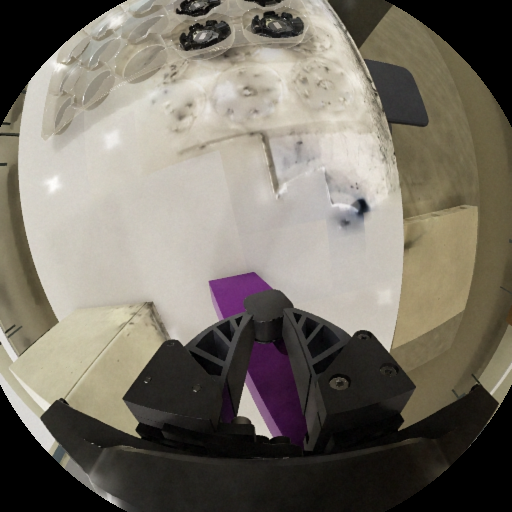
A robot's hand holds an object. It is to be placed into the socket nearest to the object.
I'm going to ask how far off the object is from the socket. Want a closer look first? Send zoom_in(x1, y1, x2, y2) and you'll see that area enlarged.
zoom_in(180, 270, 330, 420)
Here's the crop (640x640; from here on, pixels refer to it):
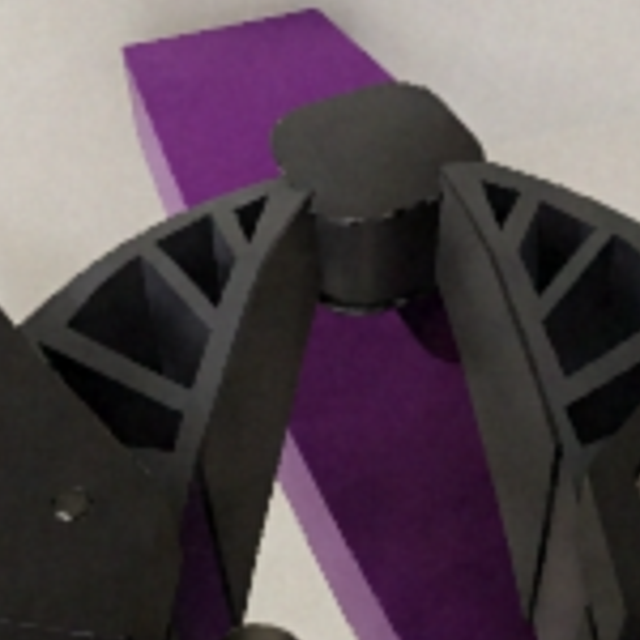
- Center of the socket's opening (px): x=475, y=304
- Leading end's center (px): x=379, y=245
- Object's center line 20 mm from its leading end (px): x=375, y=149
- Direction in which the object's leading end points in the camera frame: [0.07, 0.90, 0.44]
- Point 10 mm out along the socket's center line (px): x=476, y=263
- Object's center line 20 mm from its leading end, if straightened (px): x=373, y=136
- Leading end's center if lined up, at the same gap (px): x=478, y=189
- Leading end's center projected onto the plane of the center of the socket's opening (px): x=384, y=362
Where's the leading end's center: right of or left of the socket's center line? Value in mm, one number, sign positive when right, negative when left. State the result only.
-16.2
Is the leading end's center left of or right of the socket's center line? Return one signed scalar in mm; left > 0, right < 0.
16.2
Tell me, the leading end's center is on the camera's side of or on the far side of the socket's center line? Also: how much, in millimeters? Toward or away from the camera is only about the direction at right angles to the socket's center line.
Camera's side, 15.2 mm
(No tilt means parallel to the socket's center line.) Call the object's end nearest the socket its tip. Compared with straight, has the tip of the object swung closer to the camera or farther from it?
farther
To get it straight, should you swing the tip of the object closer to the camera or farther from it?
closer
